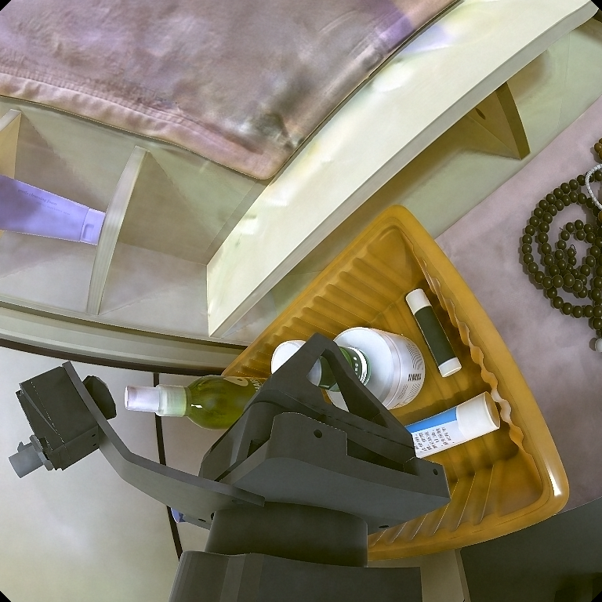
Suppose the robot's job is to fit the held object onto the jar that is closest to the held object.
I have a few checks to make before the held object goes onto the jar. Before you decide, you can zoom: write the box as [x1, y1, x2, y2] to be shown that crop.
[250, 330, 350, 430]
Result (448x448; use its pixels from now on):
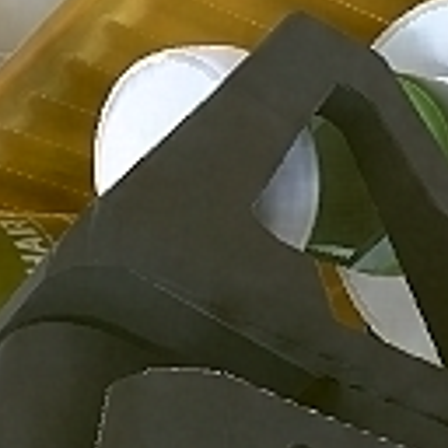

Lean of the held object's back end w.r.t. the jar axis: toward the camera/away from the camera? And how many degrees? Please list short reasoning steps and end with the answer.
Leading end at (227, 170)
10 mm back along its center line: (168, 176)
If it were straight, that would be at (165, 165)
The difference has a component of 2.3 px toward the camera
At about 5.16 px/mm, that's 2.3 / 5.16 = 0.4 mm
Its back end leans asin(0.4 / 10) = 2° that way, so its leading end points away from the camera
So: Toward, 2°

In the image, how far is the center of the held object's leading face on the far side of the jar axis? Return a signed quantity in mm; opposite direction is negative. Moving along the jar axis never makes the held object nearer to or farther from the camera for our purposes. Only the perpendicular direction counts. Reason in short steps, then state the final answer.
Leading end at (227, 170), jar at (334, 173)
Gap along the axis ≈ 18.1 mm
Pushed straight on, it lands at (326, 175)
Its miss has a component of 8.4 px away from the camera
Scale that way ≈ 5.3 px/mm
Offset = 8.4 / 5.3 = 1.6 mm
So: 1.6

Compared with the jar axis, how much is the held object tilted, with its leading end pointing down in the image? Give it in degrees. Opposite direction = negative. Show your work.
Leading end at (227, 170)
10 mm back along its center line: (168, 176)
If it were straight, that would be at (165, 165)
The difference has a component of 10.9 px down in the image
At about 8.14 px/mm, that's 10.9 / 8.14 = 1.3 mm
Its back end leans asin(1.3 / 10) = 7° that way, so its leading end points up in the image
So: -7

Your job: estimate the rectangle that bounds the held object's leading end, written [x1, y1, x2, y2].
[145, 45, 321, 292]

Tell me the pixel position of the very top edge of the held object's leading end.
(223, 44)

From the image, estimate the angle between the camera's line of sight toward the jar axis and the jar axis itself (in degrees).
44°

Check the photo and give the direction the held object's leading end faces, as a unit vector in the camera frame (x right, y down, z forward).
[0.72, 0.07, 0.69]
